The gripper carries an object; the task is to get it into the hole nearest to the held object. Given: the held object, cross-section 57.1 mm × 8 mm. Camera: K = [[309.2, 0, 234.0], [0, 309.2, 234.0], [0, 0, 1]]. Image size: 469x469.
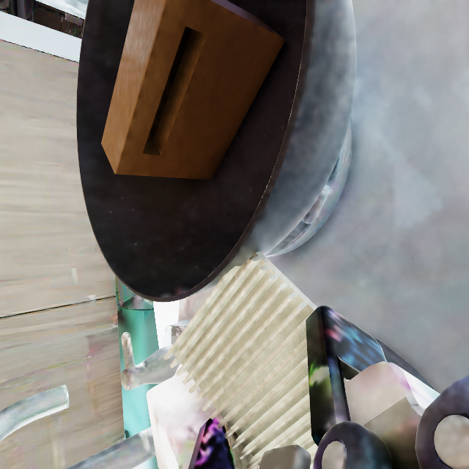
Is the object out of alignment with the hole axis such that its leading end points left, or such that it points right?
Left
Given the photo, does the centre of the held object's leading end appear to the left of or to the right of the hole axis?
Left
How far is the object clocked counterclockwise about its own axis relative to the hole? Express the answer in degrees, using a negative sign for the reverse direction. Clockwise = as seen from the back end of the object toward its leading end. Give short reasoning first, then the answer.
Across its leading end, its midline runs from (170, 353) to (248, 247)
Matched to the hole, that would run from (179, 347) to (239, 251)
So it's rolled about 10° clockwise
=> -10
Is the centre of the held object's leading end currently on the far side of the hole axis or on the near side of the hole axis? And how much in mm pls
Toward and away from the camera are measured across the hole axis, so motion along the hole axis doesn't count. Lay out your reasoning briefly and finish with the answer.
Leading end at (204, 306), hole at (171, 100)
Gap along the axis ≈ 86.2 mm
Pushed straight in, it lands at (128, 154)
Its miss has a component of 26.0 px to the far side
Scale that way ≈ 1.83 px/mm
Offset = 26.0 / 1.83 = 14.2 mm
=> 14.2 mm to the far side
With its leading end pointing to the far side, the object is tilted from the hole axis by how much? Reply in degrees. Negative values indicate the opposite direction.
-7
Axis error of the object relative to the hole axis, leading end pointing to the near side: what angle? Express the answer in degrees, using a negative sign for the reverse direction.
7
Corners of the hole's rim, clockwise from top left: (185, 26), (207, 35), (161, 155), (142, 153)
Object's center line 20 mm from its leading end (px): (243, 351)
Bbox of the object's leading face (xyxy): [162, 245, 254, 357]
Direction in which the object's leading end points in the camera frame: [-0.67, -0.66, 0.34]
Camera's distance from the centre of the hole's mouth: 15.4 cm
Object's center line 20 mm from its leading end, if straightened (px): (231, 359)
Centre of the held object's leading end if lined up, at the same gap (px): (273, 246)
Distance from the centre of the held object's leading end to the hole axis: 33.1 mm
